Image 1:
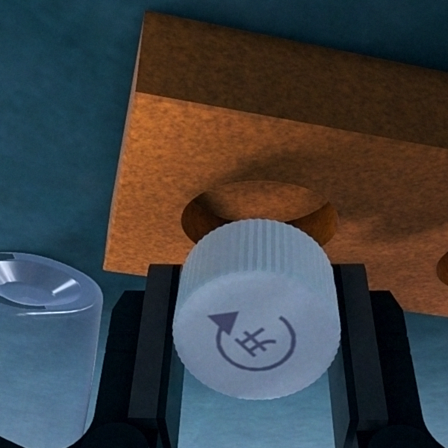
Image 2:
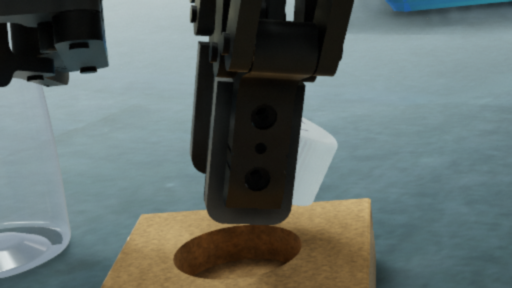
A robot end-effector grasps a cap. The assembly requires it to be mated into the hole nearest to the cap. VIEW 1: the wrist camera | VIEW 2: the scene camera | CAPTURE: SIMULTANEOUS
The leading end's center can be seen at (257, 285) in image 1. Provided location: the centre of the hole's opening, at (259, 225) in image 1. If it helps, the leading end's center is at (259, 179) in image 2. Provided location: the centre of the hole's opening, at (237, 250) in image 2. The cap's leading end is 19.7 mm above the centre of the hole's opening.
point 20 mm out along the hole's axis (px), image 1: (258, 304)
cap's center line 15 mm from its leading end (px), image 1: (256, 329)
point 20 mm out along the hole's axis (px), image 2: (228, 184)
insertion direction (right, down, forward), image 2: [0.12, 0.94, 0.31]
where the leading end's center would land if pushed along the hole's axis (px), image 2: (268, 244)
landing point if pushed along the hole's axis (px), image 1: (258, 204)
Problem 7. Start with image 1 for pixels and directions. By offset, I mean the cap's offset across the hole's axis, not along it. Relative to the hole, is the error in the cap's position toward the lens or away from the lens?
Toward the lens
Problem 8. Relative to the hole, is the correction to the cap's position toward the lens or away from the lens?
Away from the lens
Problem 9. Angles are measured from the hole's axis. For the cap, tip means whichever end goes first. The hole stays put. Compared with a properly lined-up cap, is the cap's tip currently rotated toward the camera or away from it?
The tip is rotated 31° away from the camera.
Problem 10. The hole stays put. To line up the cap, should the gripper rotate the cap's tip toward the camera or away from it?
Rotate the tip 31° toward the camera.
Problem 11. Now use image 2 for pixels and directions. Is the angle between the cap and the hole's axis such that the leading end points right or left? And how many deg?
left, 31°
